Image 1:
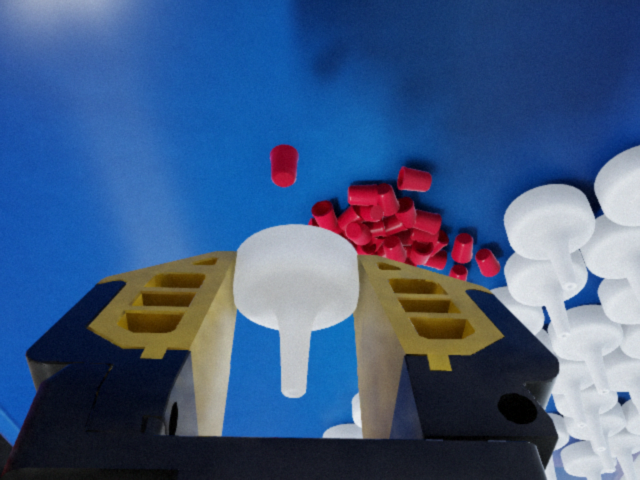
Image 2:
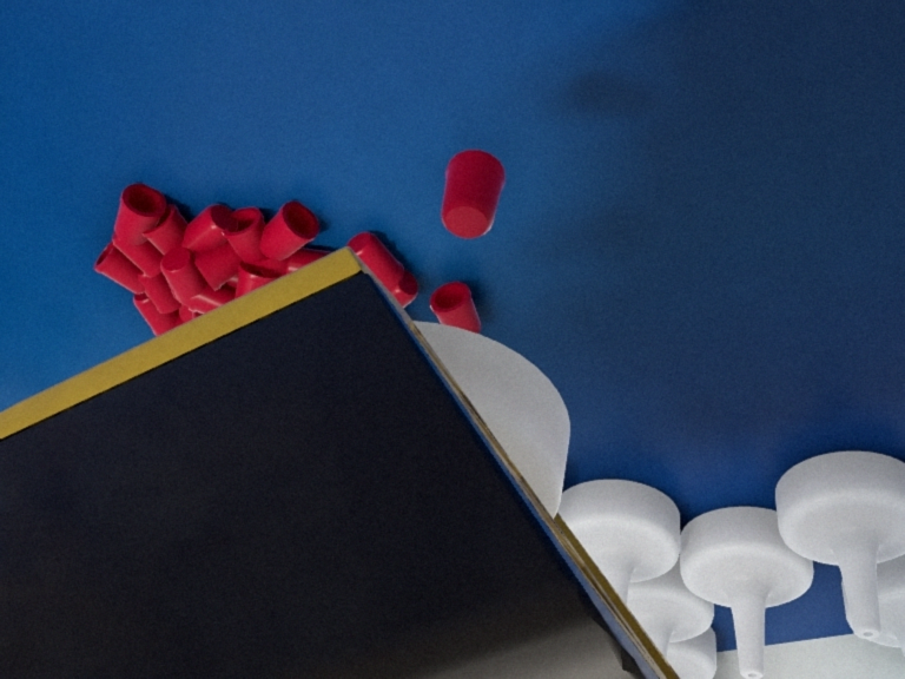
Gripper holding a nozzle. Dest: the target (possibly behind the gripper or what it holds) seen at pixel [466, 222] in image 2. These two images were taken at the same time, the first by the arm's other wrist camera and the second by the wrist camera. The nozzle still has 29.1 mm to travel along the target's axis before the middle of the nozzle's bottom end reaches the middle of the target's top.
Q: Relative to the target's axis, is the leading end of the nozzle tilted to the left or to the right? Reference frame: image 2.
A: right

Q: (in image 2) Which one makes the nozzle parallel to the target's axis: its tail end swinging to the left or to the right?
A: right

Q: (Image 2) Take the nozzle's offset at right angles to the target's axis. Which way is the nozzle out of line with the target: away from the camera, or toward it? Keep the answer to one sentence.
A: It is out of line away from the camera.

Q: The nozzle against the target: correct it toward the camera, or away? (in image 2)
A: toward the camera

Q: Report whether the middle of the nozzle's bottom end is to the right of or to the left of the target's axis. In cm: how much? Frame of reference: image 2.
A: right, 0.07 cm
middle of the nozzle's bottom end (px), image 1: (297, 264)
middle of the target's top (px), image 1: (283, 179)
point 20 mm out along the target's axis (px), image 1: (282, 232)
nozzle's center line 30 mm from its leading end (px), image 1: (294, 369)
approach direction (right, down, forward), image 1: [-0.02, -0.75, 0.66]
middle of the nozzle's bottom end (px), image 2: (435, 412)
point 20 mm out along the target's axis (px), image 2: (444, 331)
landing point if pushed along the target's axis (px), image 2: (466, 247)
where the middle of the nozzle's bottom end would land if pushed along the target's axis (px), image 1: (297, 185)
